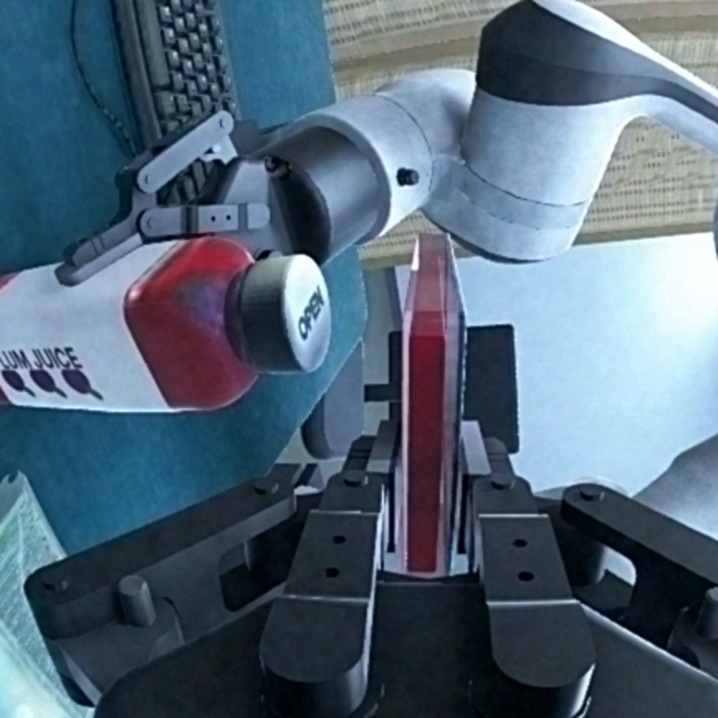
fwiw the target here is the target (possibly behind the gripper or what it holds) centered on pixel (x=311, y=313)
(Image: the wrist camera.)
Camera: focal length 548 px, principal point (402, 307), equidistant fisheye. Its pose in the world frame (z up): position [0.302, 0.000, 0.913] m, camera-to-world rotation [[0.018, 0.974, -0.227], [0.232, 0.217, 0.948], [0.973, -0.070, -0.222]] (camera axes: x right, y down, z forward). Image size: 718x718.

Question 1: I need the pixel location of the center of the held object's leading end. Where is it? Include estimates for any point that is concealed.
(411, 380)
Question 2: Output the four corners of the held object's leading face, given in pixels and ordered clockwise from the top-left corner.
(417, 232), (415, 409), (401, 603), (402, 312)
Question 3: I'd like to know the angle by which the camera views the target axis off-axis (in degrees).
68
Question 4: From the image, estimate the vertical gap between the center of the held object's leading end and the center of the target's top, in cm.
3.49
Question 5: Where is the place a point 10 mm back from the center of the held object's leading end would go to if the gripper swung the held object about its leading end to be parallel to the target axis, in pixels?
(440, 379)
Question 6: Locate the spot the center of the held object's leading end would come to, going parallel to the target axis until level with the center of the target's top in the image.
(319, 383)
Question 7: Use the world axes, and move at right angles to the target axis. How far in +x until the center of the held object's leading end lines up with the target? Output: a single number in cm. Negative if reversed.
-2.49
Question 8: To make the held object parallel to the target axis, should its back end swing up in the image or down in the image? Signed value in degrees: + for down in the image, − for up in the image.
-4
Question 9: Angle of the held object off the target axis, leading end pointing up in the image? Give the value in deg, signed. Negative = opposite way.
4
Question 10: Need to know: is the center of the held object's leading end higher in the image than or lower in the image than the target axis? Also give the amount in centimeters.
2.59 cm lower
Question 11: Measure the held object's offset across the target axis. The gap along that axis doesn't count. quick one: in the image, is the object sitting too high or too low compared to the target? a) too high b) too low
b
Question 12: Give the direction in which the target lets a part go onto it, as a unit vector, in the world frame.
[0.00, 0.00, -1.00]
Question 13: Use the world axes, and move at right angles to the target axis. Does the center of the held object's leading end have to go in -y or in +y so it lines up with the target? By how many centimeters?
0.79 cm -y
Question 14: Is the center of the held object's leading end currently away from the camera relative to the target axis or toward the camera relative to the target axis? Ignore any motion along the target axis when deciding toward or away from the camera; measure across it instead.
away
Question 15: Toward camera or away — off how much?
3.6 mm away from the camera.
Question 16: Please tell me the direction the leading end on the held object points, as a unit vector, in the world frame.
[-0.05, -0.19, -0.98]
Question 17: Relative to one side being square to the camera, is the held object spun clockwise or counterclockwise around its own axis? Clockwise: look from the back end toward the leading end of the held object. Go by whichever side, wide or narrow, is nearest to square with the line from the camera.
counterclockwise
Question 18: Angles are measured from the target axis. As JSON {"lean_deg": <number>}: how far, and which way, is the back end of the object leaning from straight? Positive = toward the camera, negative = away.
{"lean_deg": -10}
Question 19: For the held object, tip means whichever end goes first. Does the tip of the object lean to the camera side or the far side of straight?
It leans to the camera side, by 10°.
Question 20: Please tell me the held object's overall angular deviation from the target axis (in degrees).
11
